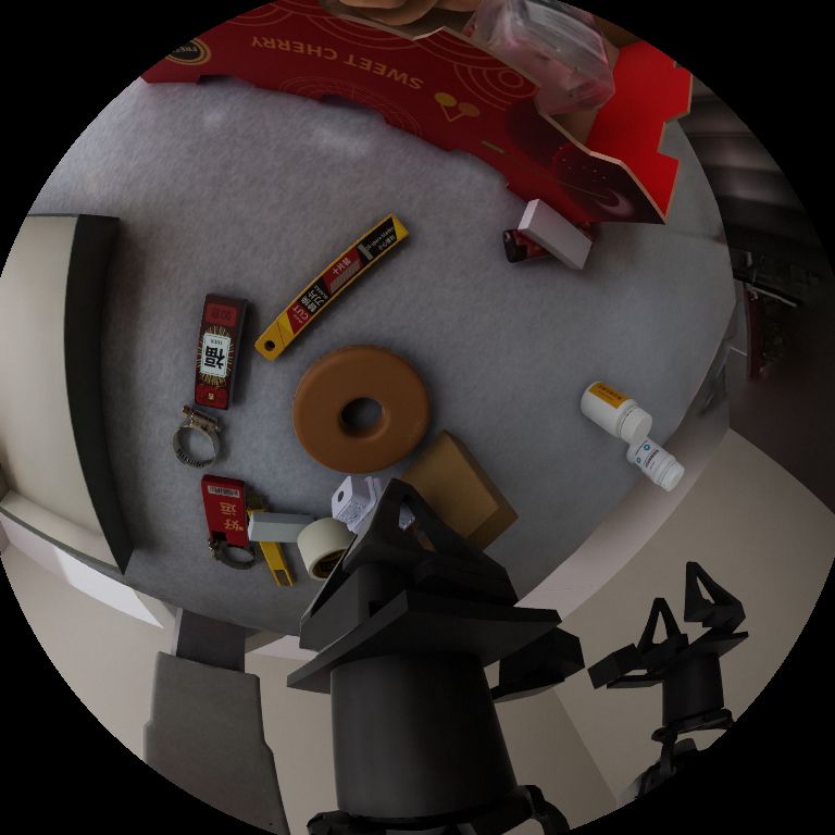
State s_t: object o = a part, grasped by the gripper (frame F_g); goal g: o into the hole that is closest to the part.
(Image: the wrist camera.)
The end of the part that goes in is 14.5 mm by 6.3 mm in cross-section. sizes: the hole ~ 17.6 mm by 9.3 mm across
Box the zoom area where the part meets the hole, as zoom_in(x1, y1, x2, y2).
zoom_in(320, 450, 460, 590)
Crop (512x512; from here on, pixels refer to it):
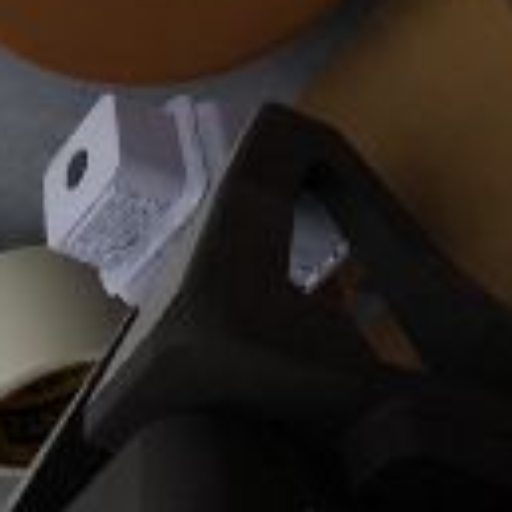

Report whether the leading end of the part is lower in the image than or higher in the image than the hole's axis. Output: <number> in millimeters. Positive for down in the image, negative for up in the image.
0

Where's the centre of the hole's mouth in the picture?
[390, 276]

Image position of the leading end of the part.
[361, 266]

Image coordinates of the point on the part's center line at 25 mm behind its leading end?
[241, 227]

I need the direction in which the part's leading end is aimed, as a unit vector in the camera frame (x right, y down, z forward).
[0.75, 0.43, 0.50]

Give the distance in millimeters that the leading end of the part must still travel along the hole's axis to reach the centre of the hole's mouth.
6 mm

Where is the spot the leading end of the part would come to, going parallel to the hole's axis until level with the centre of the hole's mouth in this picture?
[388, 276]

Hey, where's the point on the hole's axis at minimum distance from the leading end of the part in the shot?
[363, 266]
